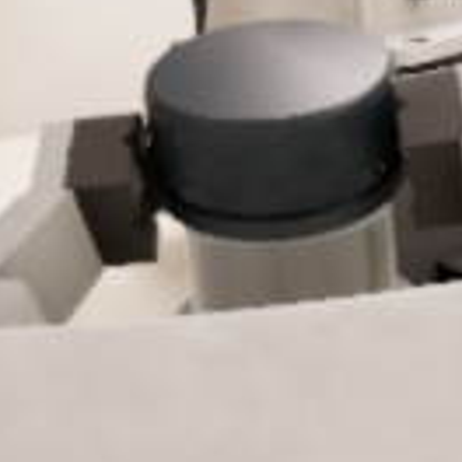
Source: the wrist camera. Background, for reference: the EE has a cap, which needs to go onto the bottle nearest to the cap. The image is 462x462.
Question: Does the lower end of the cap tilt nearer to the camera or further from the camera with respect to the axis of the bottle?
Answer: Further
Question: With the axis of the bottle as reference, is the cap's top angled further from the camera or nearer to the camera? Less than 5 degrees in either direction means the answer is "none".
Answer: Nearer
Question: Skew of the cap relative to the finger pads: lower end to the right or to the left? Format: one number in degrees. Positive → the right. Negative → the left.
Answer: -4
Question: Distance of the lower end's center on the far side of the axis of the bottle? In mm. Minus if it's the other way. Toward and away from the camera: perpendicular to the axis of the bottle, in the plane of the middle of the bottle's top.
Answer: 0
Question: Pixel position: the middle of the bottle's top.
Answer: (286, 211)
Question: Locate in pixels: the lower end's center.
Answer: (280, 174)
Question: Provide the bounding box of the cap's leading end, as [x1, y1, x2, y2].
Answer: [155, 117, 405, 242]
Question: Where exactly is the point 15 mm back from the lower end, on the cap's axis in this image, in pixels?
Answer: (270, 89)
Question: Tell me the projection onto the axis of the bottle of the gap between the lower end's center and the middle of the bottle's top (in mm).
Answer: 6 mm
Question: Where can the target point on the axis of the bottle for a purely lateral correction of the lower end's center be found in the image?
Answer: (282, 173)
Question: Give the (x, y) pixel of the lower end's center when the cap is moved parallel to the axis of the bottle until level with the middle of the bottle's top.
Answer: (284, 212)
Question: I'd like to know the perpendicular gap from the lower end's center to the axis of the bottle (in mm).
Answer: 0 mm
